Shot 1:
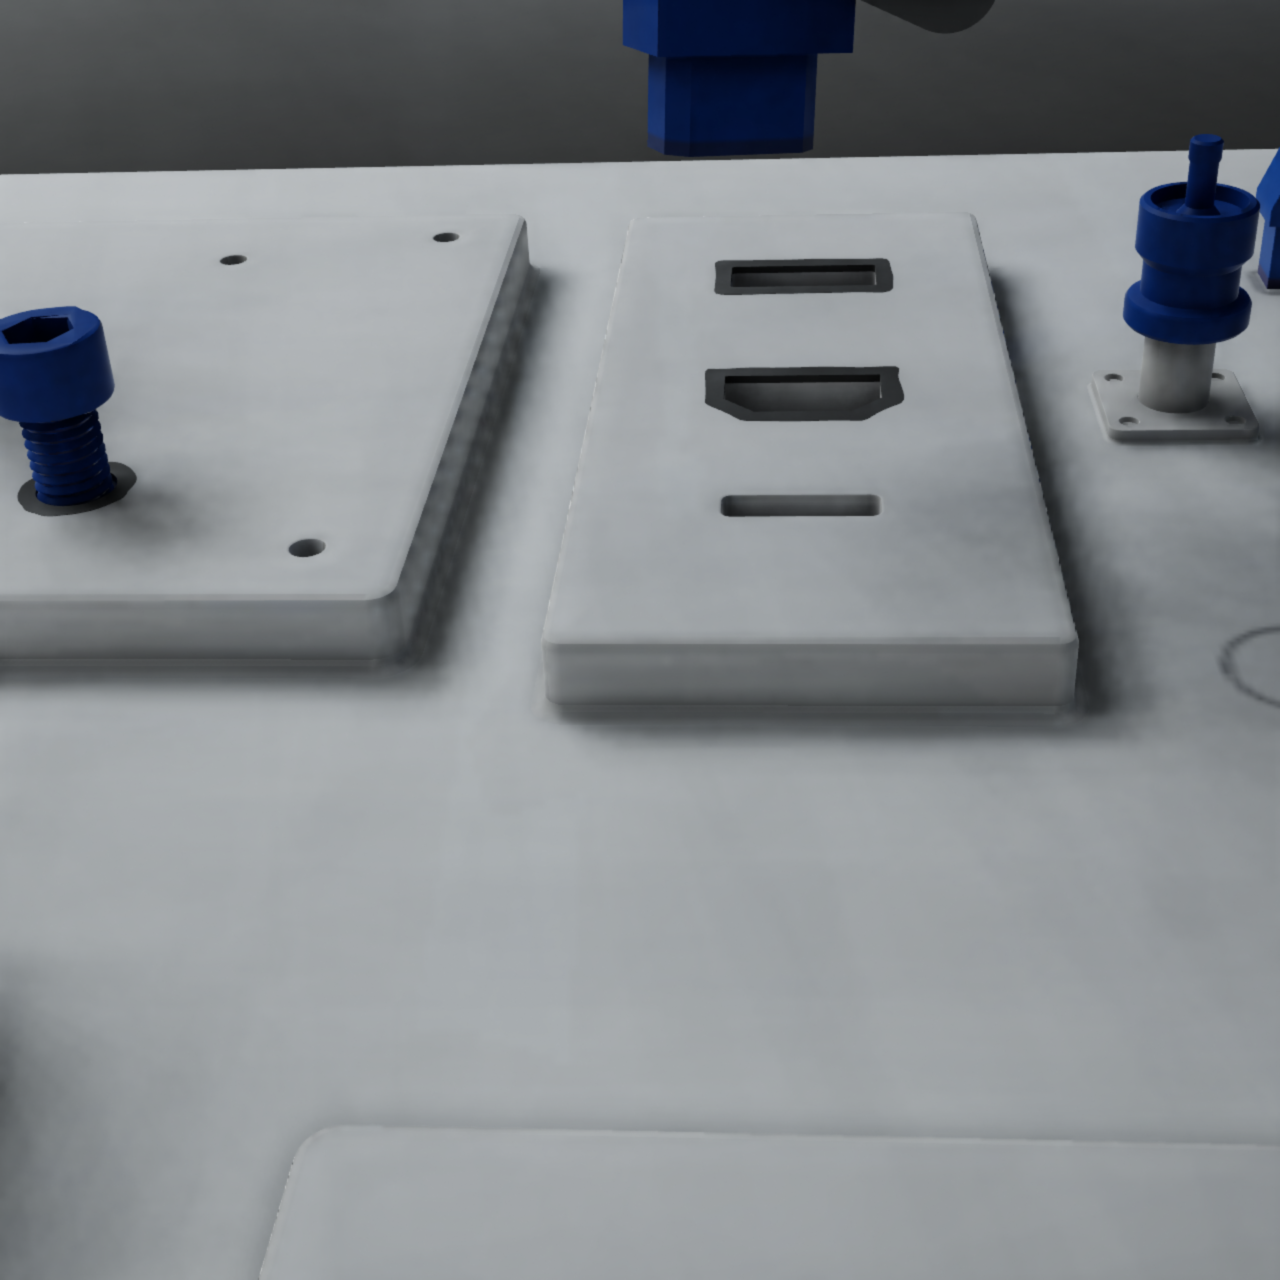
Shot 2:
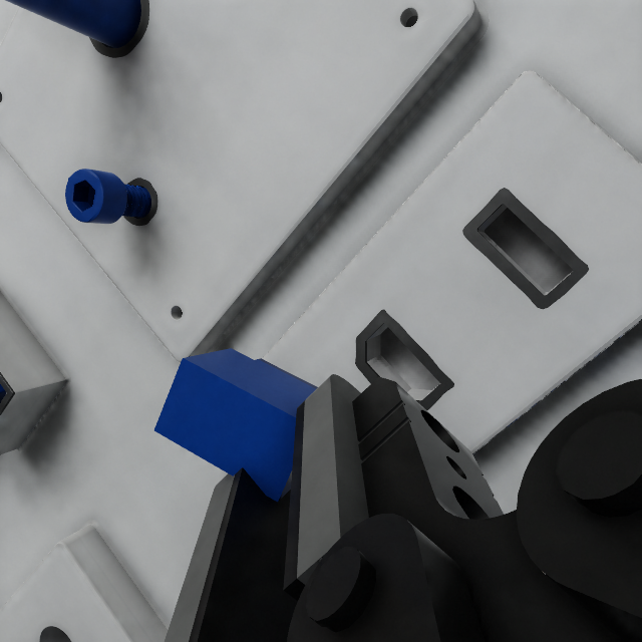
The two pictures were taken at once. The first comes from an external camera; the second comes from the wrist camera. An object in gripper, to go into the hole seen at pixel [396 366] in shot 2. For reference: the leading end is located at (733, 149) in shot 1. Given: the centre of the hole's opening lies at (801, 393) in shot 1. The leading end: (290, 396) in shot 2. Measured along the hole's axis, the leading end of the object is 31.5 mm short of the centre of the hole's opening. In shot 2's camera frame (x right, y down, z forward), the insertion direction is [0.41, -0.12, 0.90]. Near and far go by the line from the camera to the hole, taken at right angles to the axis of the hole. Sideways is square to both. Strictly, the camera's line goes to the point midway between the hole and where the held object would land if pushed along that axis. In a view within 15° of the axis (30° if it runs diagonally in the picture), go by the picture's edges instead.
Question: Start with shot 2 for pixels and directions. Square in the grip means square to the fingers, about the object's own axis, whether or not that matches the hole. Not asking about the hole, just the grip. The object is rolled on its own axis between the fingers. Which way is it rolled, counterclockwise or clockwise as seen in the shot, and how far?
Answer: Counterclockwise, 21.9°
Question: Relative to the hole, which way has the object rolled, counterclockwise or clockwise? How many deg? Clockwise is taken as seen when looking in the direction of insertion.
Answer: 22.1° counterclockwise
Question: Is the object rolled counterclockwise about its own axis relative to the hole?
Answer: yes
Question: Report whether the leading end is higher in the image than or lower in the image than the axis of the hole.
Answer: higher
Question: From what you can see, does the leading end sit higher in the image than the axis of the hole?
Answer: yes
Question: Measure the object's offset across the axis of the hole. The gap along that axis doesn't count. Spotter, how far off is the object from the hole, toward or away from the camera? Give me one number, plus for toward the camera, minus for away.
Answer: -8.9 mm
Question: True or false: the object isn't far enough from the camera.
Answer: False
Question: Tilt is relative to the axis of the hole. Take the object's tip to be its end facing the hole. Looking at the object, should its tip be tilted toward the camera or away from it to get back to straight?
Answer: toward
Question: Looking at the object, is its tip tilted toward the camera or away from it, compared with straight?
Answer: away
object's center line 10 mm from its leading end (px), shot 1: (736, 49)
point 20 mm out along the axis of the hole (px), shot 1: (802, 228)
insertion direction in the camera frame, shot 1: [0.04, 0.85, 0.53]
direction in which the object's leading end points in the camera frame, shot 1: [-0.01, 0.92, 0.40]
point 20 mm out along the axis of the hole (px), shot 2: (365, 386)
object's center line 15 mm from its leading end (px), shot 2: (259, 413)
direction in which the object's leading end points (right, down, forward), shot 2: [0.28, -0.04, 0.96]
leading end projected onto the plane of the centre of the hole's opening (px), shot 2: (353, 364)
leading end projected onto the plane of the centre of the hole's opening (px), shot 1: (737, 421)
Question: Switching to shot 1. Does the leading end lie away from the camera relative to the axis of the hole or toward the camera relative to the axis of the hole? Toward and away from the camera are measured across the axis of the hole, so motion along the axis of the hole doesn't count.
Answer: toward
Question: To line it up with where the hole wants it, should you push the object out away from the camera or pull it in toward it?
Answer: Push out
